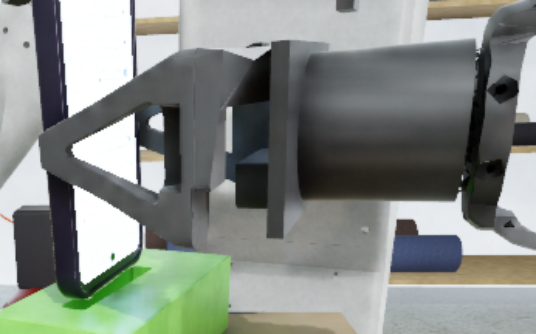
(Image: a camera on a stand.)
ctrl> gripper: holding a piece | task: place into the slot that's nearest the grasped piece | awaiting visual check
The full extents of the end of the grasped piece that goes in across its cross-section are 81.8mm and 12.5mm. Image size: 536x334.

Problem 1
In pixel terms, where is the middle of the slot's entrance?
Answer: x=110, y=285

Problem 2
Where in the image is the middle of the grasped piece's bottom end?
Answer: x=105, y=280

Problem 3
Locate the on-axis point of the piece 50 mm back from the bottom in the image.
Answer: x=99, y=182

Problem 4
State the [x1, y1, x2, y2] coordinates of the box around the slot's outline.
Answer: [58, 265, 153, 310]

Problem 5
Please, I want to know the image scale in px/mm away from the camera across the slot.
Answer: 0.5

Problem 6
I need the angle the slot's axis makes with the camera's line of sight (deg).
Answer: 73.8°

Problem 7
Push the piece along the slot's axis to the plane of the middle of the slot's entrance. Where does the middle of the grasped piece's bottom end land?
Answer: x=105, y=284

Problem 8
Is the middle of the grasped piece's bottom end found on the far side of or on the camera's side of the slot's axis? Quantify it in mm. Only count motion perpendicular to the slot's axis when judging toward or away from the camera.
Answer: Unclear from this view: probably between 2 mm to the camera's side and 10 mm to the far side. A closer look or another angle would help.

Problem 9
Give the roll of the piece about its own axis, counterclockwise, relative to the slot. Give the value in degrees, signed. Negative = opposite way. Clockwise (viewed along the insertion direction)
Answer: 1.1

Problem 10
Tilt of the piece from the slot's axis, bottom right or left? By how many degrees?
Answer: right, 2.0°

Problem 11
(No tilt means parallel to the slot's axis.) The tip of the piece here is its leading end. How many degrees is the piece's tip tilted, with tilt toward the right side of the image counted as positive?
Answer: 2.0°

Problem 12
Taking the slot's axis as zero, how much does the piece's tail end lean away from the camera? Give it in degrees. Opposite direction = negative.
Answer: -2.7

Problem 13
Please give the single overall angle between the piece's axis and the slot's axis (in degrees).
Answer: 3.4°

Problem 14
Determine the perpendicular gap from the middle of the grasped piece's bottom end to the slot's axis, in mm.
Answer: 3 mm
